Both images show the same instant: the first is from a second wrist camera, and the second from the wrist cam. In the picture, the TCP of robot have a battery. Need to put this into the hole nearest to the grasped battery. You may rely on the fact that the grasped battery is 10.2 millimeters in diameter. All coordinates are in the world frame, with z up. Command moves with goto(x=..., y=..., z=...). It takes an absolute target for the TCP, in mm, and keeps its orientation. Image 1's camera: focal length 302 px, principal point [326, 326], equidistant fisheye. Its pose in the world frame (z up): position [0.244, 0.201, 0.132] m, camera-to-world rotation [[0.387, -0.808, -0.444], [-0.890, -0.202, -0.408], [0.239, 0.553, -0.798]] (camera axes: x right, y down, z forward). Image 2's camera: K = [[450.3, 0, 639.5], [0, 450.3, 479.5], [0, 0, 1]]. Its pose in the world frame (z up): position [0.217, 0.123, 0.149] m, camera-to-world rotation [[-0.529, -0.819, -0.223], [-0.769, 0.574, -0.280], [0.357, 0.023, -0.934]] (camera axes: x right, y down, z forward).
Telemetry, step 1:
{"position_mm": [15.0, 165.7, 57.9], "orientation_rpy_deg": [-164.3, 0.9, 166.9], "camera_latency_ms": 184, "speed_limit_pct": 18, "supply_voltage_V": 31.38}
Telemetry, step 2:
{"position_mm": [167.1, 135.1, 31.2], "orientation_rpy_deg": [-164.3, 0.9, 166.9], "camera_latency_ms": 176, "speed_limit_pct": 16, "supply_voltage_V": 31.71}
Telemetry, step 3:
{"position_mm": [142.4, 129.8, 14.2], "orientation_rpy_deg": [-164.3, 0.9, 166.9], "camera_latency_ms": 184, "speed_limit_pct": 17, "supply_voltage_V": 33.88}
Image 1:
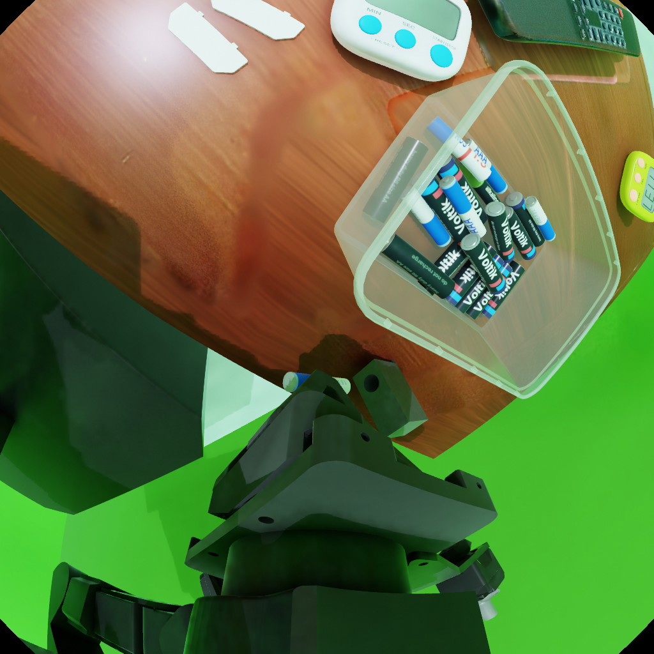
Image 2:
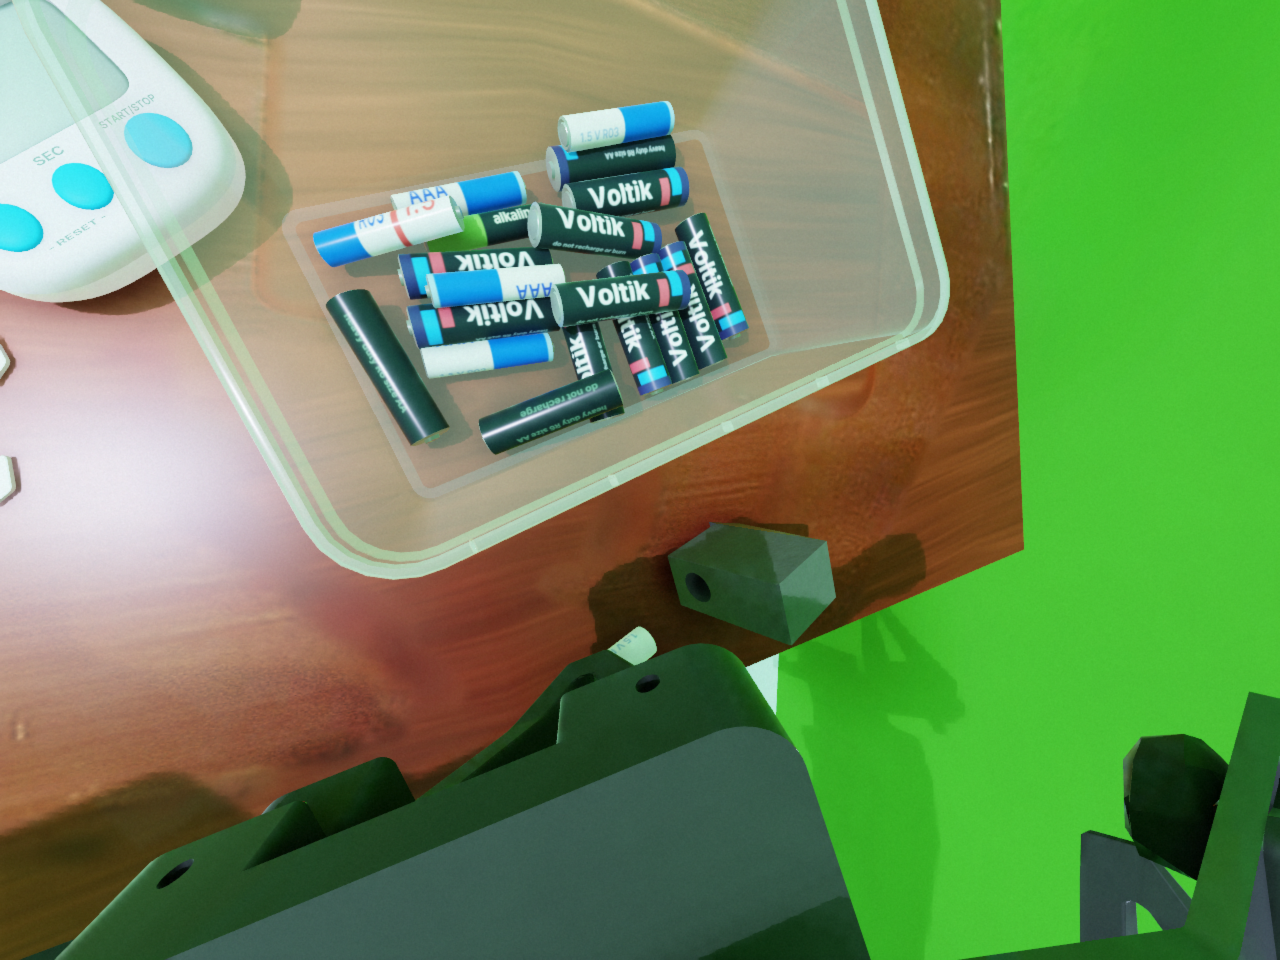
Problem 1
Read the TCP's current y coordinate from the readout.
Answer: 129.8

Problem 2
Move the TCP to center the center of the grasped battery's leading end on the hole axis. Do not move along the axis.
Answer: goto(x=143.8, y=130.8, z=9.9)
